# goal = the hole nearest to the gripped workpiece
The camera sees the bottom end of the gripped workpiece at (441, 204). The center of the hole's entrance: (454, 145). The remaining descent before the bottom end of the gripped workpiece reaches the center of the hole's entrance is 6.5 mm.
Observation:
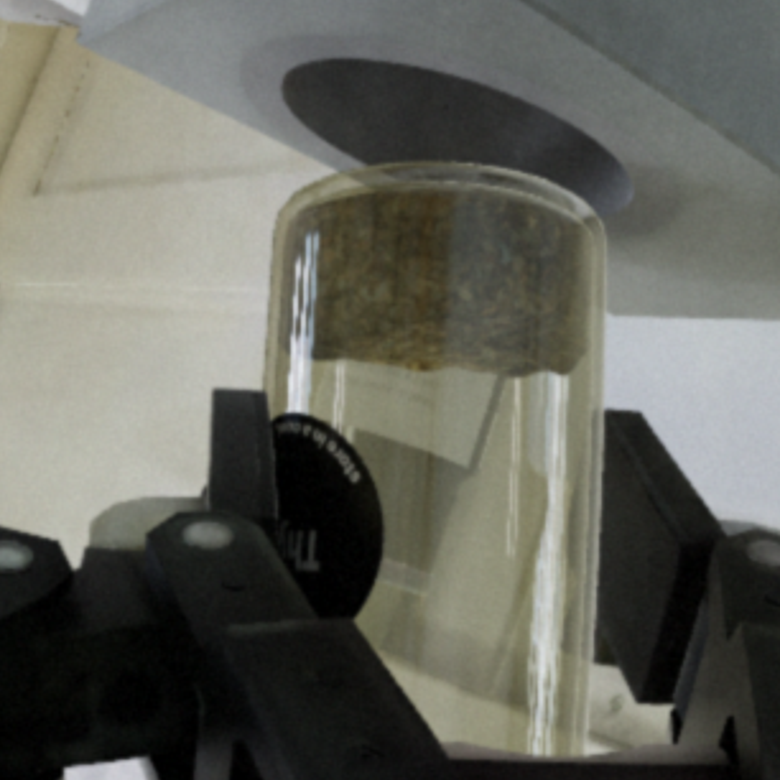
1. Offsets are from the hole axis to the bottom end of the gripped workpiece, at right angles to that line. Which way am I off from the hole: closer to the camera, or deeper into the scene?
Deeper into the scene.
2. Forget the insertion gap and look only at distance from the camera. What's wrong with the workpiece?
Too far from the camera.
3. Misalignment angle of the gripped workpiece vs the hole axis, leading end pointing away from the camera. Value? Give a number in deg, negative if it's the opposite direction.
2
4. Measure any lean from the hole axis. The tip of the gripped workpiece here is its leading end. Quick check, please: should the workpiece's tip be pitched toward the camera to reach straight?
Yes
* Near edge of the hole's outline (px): (474, 80)
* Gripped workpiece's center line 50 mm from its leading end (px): (422, 592)
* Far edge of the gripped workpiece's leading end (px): (429, 245)
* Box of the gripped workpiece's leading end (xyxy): [288, 153, 594, 246]
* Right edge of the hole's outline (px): (628, 203)
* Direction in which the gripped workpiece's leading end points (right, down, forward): [0.07, -0.98, 0.16]
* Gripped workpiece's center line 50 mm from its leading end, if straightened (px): (319, 573)
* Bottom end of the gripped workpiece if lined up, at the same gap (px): (440, 191)
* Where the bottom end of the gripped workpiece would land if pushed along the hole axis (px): (455, 160)
